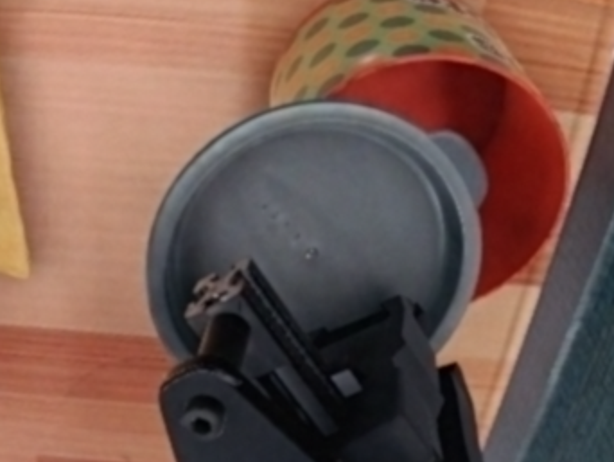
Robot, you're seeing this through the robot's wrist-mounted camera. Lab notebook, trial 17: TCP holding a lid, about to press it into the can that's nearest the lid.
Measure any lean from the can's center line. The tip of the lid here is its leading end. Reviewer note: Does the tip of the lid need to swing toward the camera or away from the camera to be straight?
The tip needs to swing 8° toward the camera.
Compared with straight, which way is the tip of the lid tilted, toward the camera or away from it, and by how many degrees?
Away from the camera, 8°
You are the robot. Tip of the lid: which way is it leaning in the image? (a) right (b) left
b
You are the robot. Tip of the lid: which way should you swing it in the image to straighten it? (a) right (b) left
a
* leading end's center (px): (312, 258)
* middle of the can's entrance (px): (426, 196)
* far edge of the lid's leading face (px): (346, 372)
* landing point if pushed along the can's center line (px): (308, 219)
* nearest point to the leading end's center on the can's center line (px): (439, 233)
